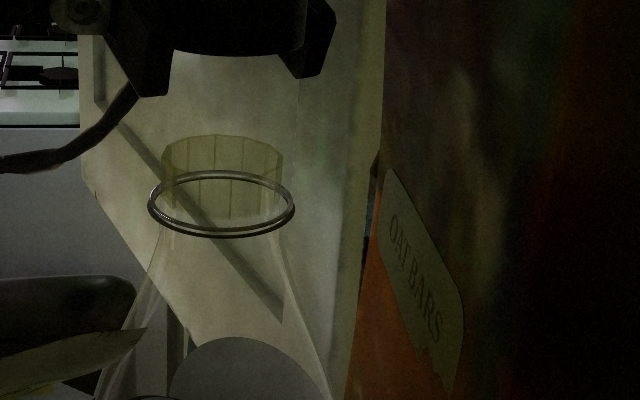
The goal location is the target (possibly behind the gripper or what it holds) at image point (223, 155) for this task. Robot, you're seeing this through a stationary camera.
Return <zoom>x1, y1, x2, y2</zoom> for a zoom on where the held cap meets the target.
<zoom>20, 0, 320, 300</zoom>
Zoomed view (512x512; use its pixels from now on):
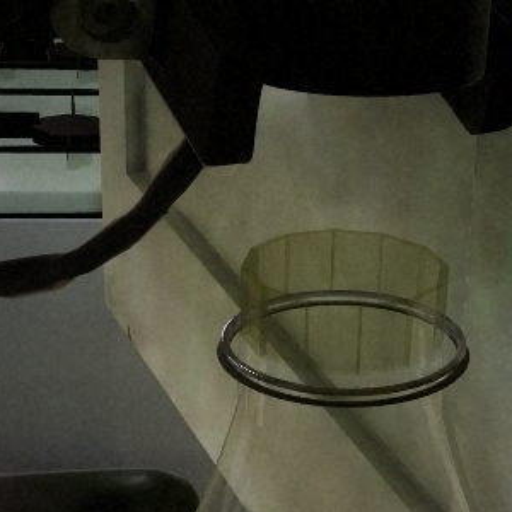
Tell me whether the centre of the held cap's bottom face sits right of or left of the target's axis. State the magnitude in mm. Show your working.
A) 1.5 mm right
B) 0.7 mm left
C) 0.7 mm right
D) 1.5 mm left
Leading end at (362, 71), target at (346, 265)
Gap along the axis ≈ 30.2 mm
Pushed straight on, it lands at (356, 251)
Its miss has a component of 9.6 px right
Scale that way ≈ 6.22 px/mm
Offset = 9.6 / 6.22 = 1.5 mm
=> A
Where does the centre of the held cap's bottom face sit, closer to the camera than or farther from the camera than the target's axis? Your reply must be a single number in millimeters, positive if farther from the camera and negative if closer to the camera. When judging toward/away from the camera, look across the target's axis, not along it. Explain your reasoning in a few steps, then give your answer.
Leading end at (362, 71), target at (346, 265)
Gap along the axis ≈ 30.2 mm
Pushed straight on, it lands at (356, 251)
Its miss has a component of 14.0 px farther from the camera
Scale that way ≈ 2.33 px/mm
Offset = 14.0 / 2.33 = 6.0 mm
=> +6.0
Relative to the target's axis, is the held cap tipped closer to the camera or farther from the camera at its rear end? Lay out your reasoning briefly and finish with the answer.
If it were straight, the held cap would be seen about 74° from end-on
It's seen about 78° from end-on
Its rear end leans 78 - 74 = 4° farther from the camera, so its leading end points closer to the camera
=> Farther
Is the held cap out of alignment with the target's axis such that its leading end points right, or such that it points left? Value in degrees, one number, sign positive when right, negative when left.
+1
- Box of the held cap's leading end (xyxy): [237, 46, 484, 99]
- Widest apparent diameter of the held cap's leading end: 247 px
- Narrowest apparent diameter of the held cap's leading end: 53 px
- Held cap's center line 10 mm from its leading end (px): (363, 6)
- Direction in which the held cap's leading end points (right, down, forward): [-0.05, 0.93, 0.36]
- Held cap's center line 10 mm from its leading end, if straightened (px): (364, 7)
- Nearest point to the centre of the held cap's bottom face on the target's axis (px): (351, 81)
